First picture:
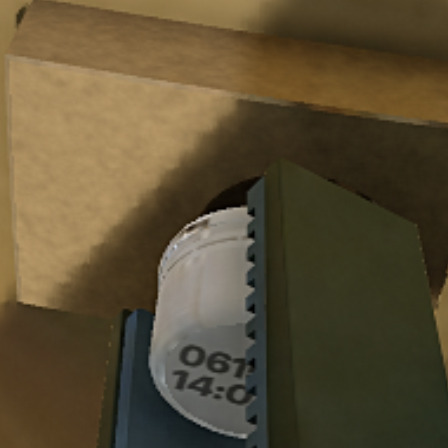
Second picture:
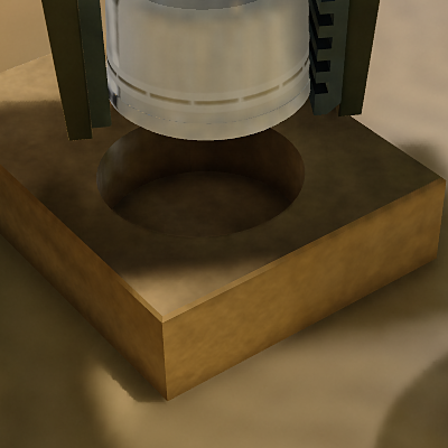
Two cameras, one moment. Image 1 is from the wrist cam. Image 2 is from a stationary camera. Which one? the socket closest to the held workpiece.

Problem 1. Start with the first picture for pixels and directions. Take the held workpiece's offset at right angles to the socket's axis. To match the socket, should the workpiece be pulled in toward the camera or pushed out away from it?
Pushed out
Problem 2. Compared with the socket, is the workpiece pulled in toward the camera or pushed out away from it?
Pulled in
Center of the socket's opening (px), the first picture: (296, 250)
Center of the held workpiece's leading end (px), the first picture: (268, 281)
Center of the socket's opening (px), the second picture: (200, 171)
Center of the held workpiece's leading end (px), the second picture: (209, 85)
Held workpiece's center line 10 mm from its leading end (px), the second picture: (207, 26)
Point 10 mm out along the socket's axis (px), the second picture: (198, 117)
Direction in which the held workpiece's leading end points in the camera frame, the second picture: [0.02, 0.72, 0.69]
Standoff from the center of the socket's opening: 11.9 mm
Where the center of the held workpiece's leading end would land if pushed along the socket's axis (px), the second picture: (210, 149)
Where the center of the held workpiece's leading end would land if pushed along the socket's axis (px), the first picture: (275, 225)
